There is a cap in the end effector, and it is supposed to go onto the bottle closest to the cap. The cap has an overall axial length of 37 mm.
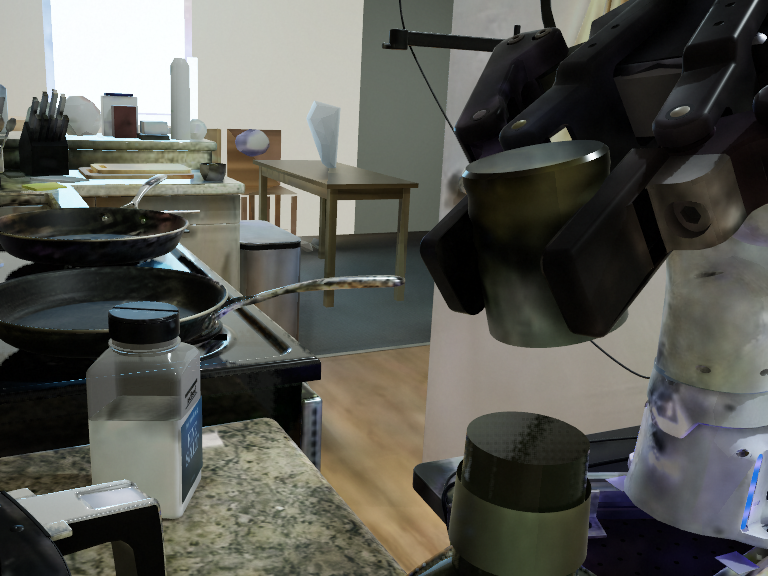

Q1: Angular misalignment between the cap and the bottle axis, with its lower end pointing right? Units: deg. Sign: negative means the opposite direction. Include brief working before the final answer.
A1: Lower end at x=557, y=319
30 mm back along its center line: x=537, y=189
If it were straight, that would be at x=572, y=186
The difference has a component of 33.4 px left
At about 4.77 px/mm, that's 33.4 / 4.77 = 7.0 mm
Its tail end leans asin(7.0 / 30) = 13° that way, so its lower end points right
Final answer: 13
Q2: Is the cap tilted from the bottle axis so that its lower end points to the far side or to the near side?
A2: far side
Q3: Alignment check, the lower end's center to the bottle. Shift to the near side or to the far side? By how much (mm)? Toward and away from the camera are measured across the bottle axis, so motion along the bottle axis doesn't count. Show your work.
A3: Lower end at x=557, y=319, bottle at x=527, y=436
Gap along the axis ≈ 25.9 mm
Pushed straight on, it lands at x=545, y=426
Its miss has a component of 12.5 px to the far side
Scale that way ≈ 1.78 px/mm
Offset = 12.5 / 1.78 = 7.0 mm
Final answer: 7.0 mm to the near side
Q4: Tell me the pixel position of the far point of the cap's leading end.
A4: x=557, y=296
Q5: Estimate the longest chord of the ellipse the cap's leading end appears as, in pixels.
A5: 140
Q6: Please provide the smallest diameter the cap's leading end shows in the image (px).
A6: 50
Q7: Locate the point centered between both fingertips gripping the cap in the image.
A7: x=501, y=293
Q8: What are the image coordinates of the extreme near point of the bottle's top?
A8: x=523, y=463
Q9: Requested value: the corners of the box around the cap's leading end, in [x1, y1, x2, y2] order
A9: [489, 294, 628, 348]
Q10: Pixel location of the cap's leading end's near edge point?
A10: x=556, y=347
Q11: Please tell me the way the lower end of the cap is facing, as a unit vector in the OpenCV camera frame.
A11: [0.20, 0.93, 0.29]
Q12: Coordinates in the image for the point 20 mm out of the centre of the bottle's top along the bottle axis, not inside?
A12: x=536, y=352
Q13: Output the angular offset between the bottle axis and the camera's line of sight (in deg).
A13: 66
